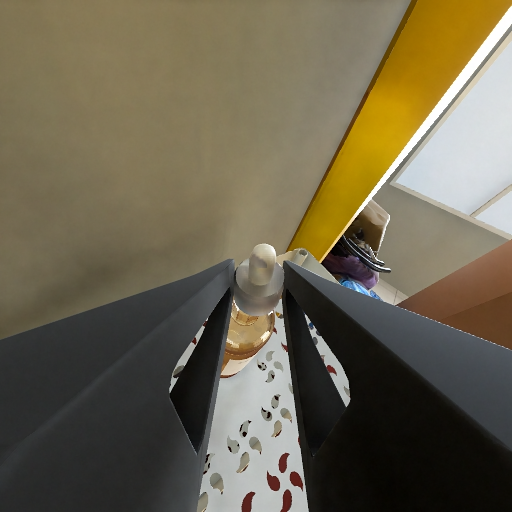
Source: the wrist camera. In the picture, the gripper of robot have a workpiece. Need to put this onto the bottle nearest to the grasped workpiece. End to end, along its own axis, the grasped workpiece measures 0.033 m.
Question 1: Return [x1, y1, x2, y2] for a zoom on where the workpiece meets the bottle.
[180, 240, 320, 380]
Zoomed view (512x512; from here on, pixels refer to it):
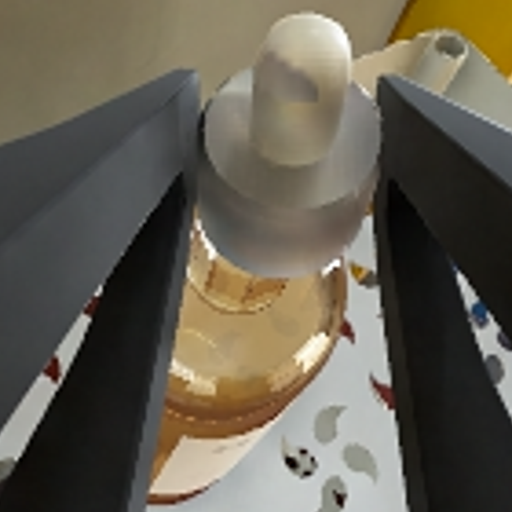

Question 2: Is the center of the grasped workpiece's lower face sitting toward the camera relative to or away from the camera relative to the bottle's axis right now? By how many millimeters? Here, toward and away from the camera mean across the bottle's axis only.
Toward, 6.1 mm

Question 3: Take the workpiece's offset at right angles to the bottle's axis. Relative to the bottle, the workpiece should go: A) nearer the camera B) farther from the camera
B

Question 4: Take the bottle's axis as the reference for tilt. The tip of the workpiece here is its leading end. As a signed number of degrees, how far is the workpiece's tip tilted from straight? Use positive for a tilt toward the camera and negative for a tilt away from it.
-6°

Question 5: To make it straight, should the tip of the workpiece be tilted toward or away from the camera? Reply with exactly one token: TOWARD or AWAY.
TOWARD

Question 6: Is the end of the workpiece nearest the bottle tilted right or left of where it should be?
right

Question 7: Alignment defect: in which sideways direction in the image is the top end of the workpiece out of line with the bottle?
Left

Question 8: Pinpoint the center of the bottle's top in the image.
[253, 225]

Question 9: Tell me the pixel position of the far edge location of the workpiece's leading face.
[306, 127]

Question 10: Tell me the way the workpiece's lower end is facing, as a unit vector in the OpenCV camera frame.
[-0.02, 0.64, 0.77]

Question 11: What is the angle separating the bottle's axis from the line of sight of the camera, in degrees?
29 deg

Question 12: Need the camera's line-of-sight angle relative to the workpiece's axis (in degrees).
27 deg

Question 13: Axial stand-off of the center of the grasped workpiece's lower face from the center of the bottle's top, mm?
22.4 mm

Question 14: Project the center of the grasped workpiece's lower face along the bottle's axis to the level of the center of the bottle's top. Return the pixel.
[253, 260]

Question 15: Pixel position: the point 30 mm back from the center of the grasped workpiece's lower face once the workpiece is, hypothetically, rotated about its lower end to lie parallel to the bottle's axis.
[340, 56]
